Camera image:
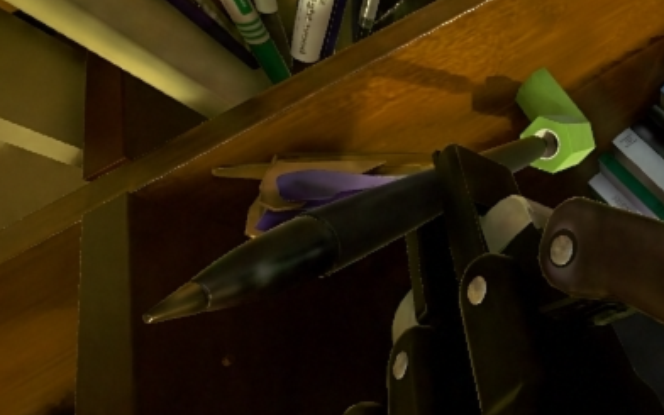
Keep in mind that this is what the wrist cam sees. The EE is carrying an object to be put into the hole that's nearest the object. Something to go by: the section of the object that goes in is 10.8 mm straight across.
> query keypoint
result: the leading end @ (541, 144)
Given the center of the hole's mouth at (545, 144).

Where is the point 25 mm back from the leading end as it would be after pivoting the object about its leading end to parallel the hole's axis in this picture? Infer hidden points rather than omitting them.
(517, 148)
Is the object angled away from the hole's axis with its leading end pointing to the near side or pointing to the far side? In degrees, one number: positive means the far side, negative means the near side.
3
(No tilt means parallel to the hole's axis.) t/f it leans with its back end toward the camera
true
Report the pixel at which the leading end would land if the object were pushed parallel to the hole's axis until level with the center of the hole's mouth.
(548, 142)
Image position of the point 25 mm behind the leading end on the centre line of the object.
(521, 152)
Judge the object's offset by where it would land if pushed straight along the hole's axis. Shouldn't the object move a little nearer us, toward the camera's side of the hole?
No
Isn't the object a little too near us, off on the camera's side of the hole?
Yes
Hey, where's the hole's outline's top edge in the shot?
(542, 130)
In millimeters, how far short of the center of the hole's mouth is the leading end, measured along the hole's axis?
8.0 mm
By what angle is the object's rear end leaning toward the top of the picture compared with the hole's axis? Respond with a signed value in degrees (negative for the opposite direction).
-5
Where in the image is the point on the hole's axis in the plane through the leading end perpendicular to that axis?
(538, 145)
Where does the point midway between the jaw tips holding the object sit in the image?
(458, 180)
